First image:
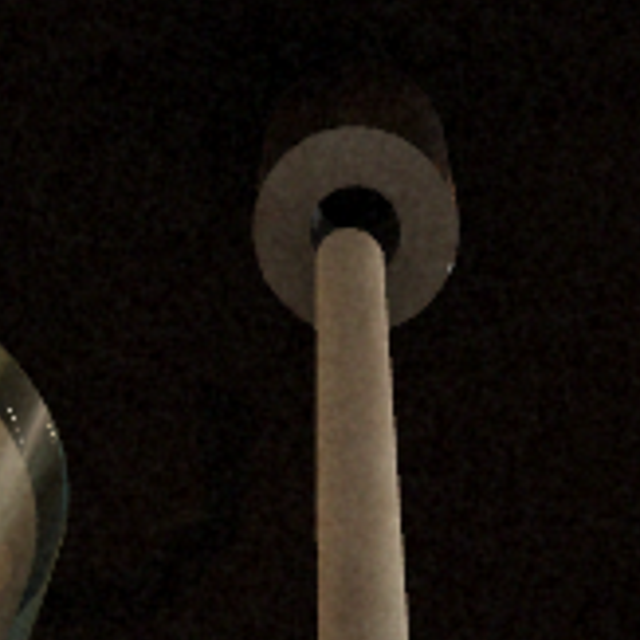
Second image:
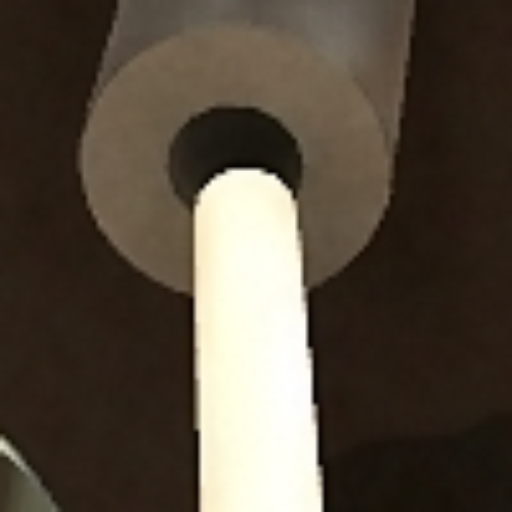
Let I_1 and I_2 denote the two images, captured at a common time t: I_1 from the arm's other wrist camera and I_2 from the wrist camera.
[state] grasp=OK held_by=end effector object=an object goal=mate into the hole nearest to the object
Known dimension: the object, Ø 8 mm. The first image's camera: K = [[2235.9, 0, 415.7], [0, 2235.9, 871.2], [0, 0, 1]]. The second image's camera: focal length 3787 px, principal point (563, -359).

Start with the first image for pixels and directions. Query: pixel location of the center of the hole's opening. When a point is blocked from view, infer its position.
(355, 232)
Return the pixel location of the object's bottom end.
(349, 260)
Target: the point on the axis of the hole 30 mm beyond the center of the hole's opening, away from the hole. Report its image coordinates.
(355, 295)
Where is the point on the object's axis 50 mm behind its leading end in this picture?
(356, 450)
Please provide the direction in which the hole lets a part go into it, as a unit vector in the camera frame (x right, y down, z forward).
[-0.02, -0.48, 0.88]
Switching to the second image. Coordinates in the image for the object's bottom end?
(245, 215)
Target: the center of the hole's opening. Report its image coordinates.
(235, 167)
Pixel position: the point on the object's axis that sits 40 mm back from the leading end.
(258, 450)
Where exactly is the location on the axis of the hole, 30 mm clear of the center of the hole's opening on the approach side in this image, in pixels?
(194, 358)
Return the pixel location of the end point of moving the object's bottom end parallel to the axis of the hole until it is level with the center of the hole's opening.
(254, 166)
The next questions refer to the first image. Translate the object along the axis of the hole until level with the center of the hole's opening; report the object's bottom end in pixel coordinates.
(349, 243)
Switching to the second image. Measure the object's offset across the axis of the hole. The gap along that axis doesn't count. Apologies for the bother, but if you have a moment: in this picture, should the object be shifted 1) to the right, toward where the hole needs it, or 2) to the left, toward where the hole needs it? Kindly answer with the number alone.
2
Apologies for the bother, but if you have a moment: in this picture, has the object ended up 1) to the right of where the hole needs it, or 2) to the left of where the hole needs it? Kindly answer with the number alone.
1
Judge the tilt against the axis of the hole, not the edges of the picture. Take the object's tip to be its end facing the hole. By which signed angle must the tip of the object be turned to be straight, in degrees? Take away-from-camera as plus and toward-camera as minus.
-6°
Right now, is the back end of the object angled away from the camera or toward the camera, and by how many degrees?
Toward the camera, 6 degrees
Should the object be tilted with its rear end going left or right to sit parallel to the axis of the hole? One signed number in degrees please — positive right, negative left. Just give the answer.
-6
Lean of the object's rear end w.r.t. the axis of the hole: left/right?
Right
